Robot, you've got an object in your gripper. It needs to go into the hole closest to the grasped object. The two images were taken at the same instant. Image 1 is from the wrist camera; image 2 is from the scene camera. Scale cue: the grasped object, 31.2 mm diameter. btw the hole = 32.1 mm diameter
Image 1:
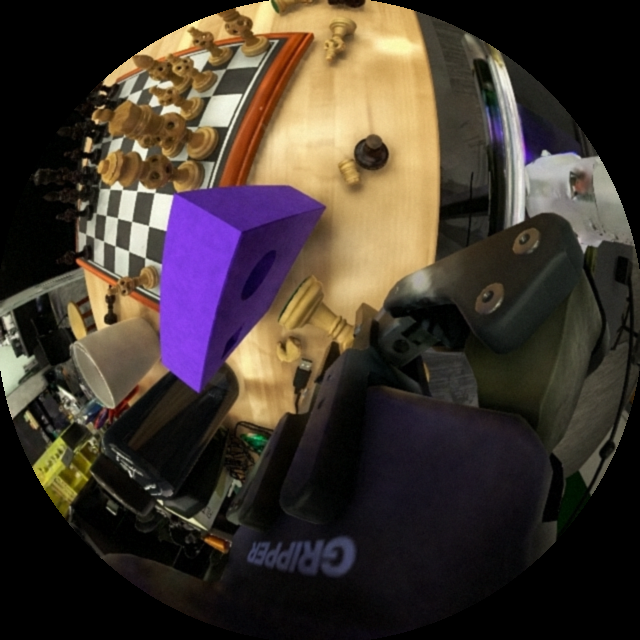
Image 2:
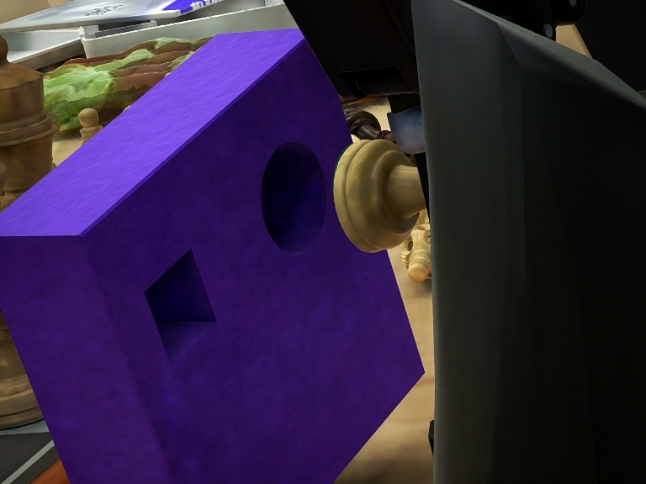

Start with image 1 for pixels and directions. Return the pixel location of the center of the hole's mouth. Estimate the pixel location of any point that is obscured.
(258, 275)

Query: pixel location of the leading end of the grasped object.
(294, 298)

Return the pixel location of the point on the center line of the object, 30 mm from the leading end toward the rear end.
(341, 331)

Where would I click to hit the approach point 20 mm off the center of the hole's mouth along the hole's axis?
(289, 295)

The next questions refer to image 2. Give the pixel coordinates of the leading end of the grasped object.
(363, 196)

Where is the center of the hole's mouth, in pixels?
(294, 197)

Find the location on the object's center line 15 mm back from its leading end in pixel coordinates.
(409, 190)

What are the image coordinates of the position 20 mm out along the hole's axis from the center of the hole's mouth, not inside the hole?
(354, 196)

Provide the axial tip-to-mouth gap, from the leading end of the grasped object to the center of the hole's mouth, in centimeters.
2.3 cm

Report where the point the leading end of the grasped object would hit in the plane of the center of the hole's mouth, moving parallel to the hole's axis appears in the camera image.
(294, 198)

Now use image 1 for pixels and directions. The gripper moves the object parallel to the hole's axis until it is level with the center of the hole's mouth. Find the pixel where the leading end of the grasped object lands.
(259, 275)

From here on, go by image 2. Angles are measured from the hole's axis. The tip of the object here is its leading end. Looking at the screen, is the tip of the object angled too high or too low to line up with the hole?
Too low

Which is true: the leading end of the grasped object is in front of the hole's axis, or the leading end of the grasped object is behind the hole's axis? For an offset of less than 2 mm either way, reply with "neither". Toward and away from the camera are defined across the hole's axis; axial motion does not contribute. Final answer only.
neither

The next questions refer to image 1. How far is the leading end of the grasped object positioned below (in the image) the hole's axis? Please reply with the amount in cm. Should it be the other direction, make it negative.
0.0
